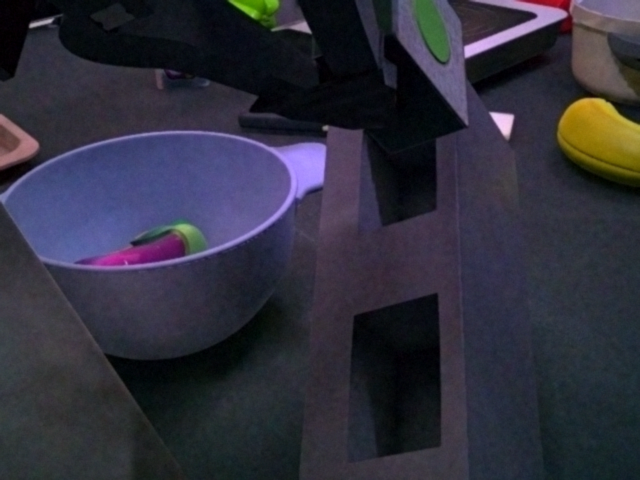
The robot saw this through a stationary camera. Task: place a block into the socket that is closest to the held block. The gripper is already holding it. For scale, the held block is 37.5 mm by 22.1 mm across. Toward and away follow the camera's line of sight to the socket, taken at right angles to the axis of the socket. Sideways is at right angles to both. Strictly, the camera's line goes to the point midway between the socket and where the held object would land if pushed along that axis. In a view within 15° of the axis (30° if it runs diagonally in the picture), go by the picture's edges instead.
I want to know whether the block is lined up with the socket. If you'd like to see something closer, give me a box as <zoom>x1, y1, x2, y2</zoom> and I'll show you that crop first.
<zoom>260, 0, 640, 380</zoom>
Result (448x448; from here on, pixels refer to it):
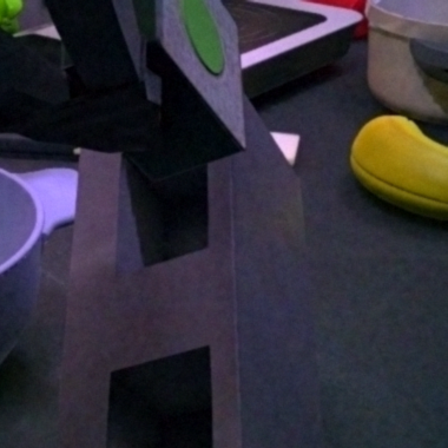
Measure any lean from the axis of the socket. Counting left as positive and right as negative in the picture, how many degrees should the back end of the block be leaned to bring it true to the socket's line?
-3°
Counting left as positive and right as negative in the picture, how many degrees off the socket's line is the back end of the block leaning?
3°
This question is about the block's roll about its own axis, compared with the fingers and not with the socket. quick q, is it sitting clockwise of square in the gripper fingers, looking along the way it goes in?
no
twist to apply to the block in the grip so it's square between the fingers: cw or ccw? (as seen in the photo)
cw
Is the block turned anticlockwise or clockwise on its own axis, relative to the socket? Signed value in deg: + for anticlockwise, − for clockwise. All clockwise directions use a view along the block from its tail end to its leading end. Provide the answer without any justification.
-2
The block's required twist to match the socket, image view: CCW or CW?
CCW
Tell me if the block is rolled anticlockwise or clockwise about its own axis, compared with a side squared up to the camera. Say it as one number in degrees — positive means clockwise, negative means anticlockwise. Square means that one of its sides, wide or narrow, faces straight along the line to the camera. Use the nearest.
27
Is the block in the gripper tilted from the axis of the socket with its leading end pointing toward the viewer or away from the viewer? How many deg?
Away, 5°
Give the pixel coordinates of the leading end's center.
[198, 103]
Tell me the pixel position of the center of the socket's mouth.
[161, 196]
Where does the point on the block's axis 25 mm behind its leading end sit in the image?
[142, 34]
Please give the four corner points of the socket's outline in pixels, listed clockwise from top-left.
[120, 153], [206, 120], [209, 247], [114, 277]
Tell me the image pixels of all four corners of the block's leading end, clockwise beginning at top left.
[154, 58], [238, 24], [248, 154], [156, 186]
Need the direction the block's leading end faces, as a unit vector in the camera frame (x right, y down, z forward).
[0.55, 0.45, 0.71]
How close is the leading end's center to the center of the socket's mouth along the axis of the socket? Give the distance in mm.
17 mm
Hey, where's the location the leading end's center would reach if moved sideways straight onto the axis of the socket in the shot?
[126, 153]
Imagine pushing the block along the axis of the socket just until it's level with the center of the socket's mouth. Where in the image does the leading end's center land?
[230, 150]
